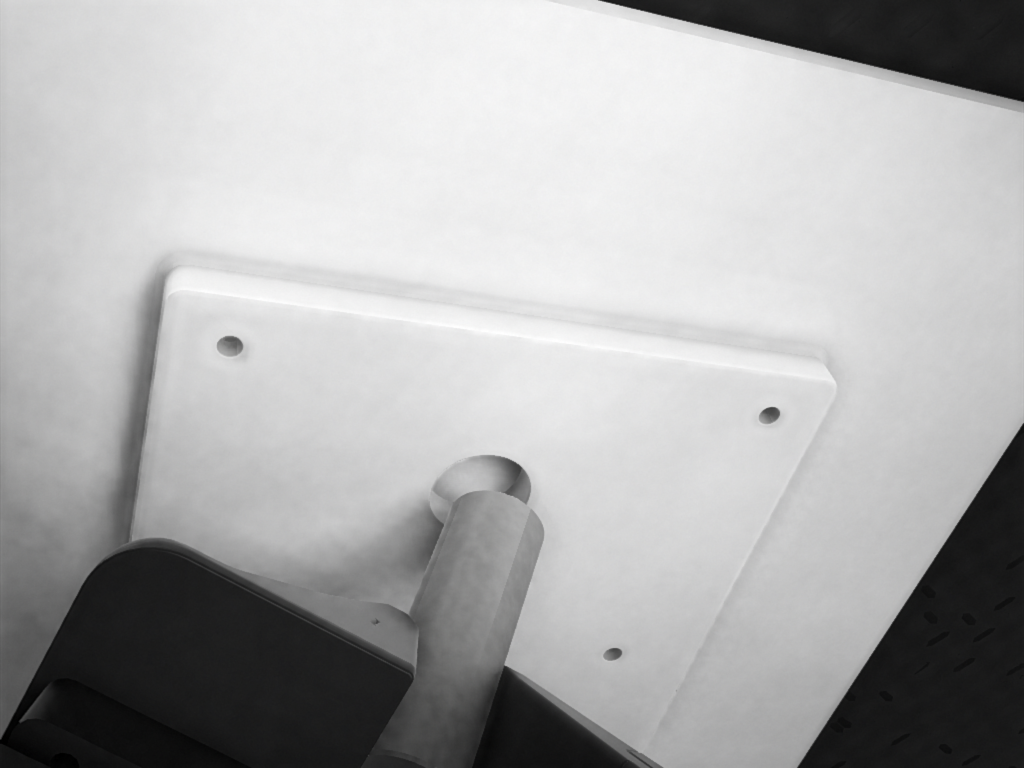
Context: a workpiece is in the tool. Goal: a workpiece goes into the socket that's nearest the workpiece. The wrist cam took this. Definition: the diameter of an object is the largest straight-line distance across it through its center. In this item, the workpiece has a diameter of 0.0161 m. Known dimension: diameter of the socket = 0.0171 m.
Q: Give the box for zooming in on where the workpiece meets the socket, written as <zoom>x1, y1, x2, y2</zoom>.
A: <zoom>380, 318, 830, 768</zoom>
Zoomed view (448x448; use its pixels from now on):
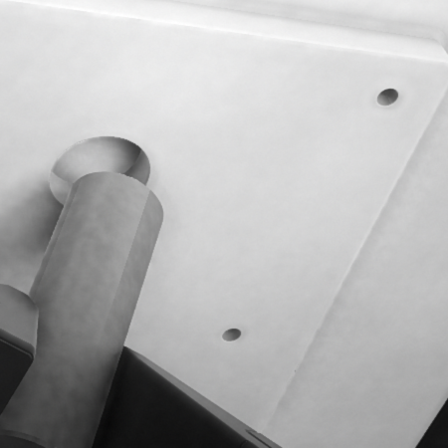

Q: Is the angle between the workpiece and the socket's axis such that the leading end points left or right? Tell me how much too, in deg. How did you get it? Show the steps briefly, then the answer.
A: Leading end at (117, 204)
30 mm back along its center line: (63, 352)
If it were straight, that would be at (151, 346)
The difference has a component of 87.3 px left
At about 6.86 px/mm, that's 87.3 / 6.86 = 12.7 mm
Its rear end leans asin(12.7 / 30) = 25° that way, so its leading end points right
Final answer: right, 25°
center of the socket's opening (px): (100, 176)
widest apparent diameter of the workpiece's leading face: 97 px
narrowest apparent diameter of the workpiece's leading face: 63 px
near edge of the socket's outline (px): (91, 139)
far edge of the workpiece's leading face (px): (124, 237)
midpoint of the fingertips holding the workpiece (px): (70, 345)
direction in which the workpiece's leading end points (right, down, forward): [0.25, -0.64, 0.73]
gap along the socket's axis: 7.4 mm
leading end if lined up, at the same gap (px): (107, 206)
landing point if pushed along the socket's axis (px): (109, 174)
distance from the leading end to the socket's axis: 1.6 mm
